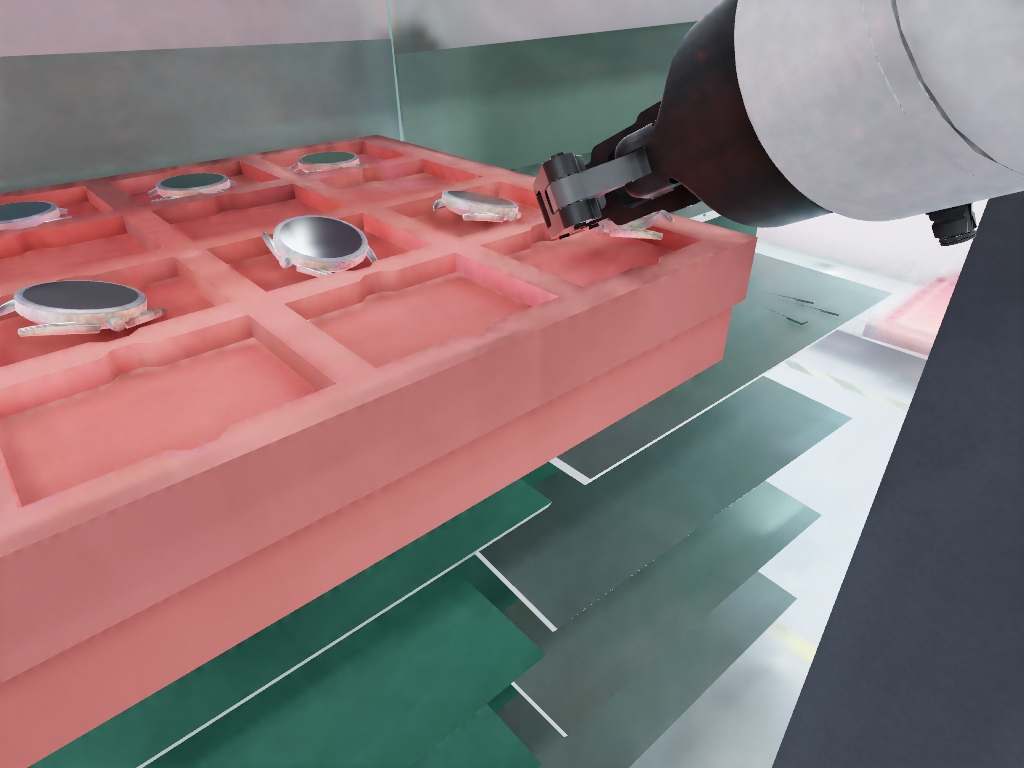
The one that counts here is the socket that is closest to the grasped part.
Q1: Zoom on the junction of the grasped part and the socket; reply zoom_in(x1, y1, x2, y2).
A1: zoom_in(410, 10, 840, 440)
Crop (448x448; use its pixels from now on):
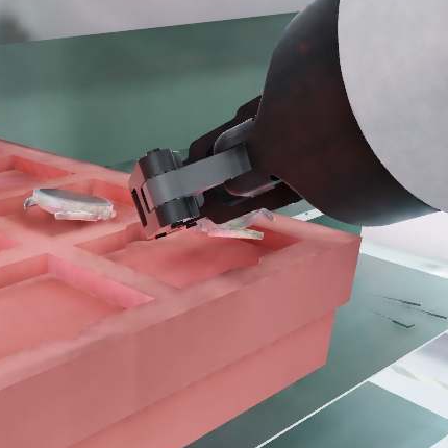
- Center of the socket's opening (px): (189, 242)
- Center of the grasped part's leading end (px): (211, 219)
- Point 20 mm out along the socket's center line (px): (191, 202)
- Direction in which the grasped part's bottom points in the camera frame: [-0.04, 0.79, 0.61]
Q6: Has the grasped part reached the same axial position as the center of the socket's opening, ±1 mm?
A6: No
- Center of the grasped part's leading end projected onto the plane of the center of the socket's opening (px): (209, 238)
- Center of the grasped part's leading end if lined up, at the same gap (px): (190, 223)
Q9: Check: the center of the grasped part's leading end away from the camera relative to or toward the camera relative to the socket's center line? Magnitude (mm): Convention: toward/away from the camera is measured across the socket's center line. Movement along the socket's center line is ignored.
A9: Away, 7.7 mm
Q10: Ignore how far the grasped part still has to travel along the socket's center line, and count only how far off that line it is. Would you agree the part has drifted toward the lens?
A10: No
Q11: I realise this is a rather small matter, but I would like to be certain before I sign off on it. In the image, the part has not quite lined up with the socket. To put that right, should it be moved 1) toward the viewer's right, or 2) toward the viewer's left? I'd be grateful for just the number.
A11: 2
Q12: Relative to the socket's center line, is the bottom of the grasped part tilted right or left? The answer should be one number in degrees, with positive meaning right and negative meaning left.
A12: -3
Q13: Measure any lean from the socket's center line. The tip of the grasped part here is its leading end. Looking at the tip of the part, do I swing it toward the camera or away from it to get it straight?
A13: Toward
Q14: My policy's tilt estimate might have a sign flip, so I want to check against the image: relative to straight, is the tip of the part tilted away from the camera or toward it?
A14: The tip is tilted away from the camera.
